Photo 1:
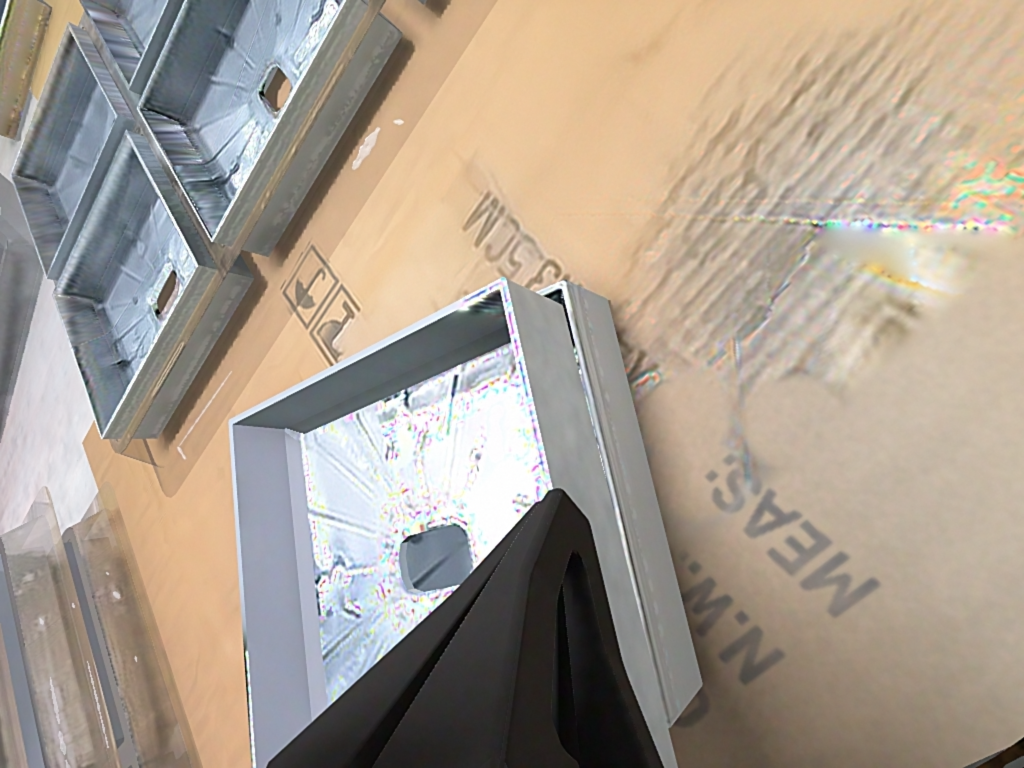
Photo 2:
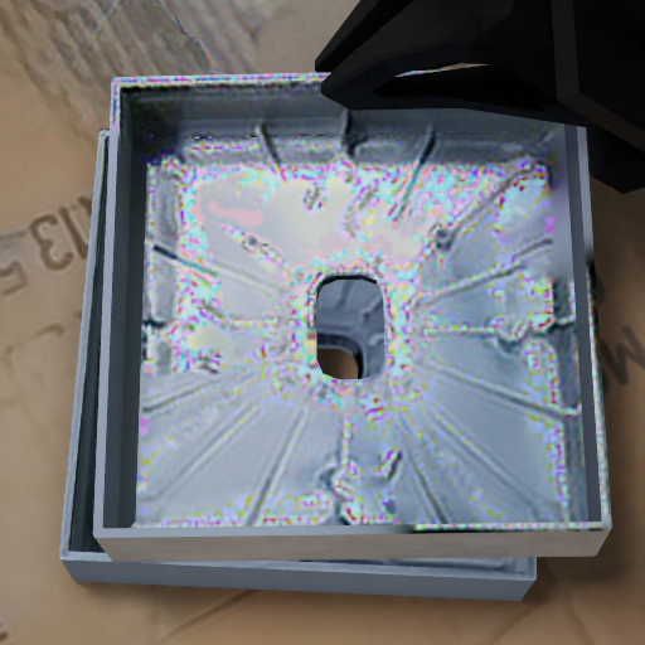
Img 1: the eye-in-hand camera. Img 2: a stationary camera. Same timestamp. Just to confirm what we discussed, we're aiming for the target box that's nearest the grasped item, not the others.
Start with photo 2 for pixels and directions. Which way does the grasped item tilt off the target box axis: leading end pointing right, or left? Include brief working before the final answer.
Leading end at x=350, y=330
30 mm back along its center line: x=347, y=293
If it were straight, that would be at x=355, y=293
The difference has a component of 7.6 px left
At about 3.76 px/mm, that's 7.6 / 3.76 = 2.0 mm
Its tail end leans asin(2.0 / 30) = 4° that way, so its leading end points right
=> right
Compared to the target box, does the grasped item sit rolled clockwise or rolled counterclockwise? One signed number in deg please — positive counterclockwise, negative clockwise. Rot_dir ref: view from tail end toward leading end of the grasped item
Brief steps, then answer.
Across its leading end, its midline runs from x=120, y=335 to x=583, y=326
Matched to the target box, that would run from x=120, y=325 to x=583, y=336
So it's rolled about 3° counterclockwise
=> 3
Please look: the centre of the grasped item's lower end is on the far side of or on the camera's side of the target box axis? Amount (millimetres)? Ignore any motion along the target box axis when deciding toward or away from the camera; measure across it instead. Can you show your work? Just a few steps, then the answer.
Photo 2: leading end at x=350, y=330, target box at x=308, y=344
Photo 1: leading end at x=440, y=558, target box at x=446, y=520
Let g be the gap along the axis, d the offset away from photo 2's camera, and s the offset to the right in photo 2
s ≈ 11.7 mm
In photo 2 it looks 4.4 mm out along the axis: 0.33 g + 0.94 d - 0.04 s = 4.4
In photo 1 it looks 3.8 mm out along the axis: 0.65 g - 0.76 d + 0.03 s = 3.8
Solving: g = 8.1 mm, d = 2.4 mm
=> 2.4 mm to the far side
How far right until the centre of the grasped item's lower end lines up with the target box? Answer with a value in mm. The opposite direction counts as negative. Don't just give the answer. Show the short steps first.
Leading end at x=350, y=330, target box at x=308, y=344
Gap along the axis ≈ 8.1 mm
Pushed straight on, it lands at x=349, y=340
Its miss has a component of 40.6 px right
Scale that way ≈ 3.48 px/mm
Offset = 40.6 / 3.48 = 11.7 mm
=> -11.7
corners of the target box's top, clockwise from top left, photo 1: x=305, y=390, x=567, y=277, x=673, y=729, x=346, y=719
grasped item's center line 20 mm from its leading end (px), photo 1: x=396, y=565
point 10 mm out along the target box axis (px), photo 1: x=426, y=524
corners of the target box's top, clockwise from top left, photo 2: x=98, y=126, x=536, y=147, x=537, y=582, x=57, y=560
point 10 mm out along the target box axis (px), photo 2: x=308, y=332
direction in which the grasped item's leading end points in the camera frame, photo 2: [0.04, 0.34, 0.94]
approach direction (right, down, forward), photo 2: [-0.02, 0.34, 0.94]
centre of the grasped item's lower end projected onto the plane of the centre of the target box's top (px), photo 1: x=455, y=554
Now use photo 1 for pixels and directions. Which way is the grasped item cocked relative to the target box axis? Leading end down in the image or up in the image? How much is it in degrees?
4° down
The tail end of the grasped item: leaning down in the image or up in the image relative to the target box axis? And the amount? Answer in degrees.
4° up
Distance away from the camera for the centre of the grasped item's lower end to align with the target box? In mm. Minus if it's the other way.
1.4
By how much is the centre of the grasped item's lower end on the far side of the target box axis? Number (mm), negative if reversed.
-1.4
